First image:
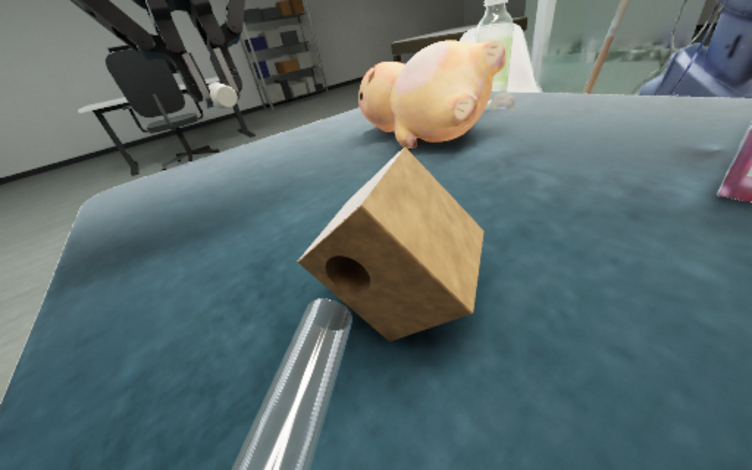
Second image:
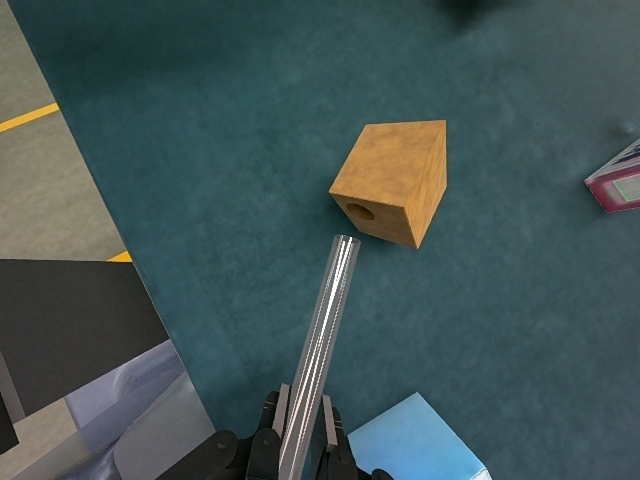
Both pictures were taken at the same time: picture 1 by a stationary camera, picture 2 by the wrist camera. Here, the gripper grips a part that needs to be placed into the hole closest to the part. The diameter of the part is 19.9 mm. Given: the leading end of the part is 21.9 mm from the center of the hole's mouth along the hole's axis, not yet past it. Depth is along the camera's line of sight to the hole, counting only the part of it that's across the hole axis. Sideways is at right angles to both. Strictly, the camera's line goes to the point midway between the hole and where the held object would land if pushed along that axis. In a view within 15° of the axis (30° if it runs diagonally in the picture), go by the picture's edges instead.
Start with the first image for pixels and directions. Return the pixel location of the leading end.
(329, 315)

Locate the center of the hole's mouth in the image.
(347, 275)

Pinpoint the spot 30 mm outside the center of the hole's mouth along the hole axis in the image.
(316, 326)

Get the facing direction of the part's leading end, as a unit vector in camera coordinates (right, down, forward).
[0.16, -0.55, 0.82]

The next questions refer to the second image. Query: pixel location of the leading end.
(347, 239)

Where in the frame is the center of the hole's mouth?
(360, 212)

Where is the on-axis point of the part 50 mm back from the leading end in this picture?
(329, 307)

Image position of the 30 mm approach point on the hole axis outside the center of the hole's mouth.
(341, 247)

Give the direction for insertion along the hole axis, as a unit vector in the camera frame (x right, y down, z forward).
[0.47, -0.87, 0.15]

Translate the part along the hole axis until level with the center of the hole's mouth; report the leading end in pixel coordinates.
(360, 213)

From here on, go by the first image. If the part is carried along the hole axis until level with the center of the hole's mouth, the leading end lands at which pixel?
(350, 279)

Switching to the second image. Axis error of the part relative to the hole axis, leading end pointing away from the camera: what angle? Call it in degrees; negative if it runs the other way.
1

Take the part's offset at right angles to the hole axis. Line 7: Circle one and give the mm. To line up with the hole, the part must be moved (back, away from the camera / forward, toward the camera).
Forward, toward the camera, 2.5 mm

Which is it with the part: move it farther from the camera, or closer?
Move it closer to the camera, 2.5 mm.

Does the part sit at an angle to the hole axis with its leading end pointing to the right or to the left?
Left

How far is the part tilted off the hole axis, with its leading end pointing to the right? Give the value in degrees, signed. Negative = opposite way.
-12
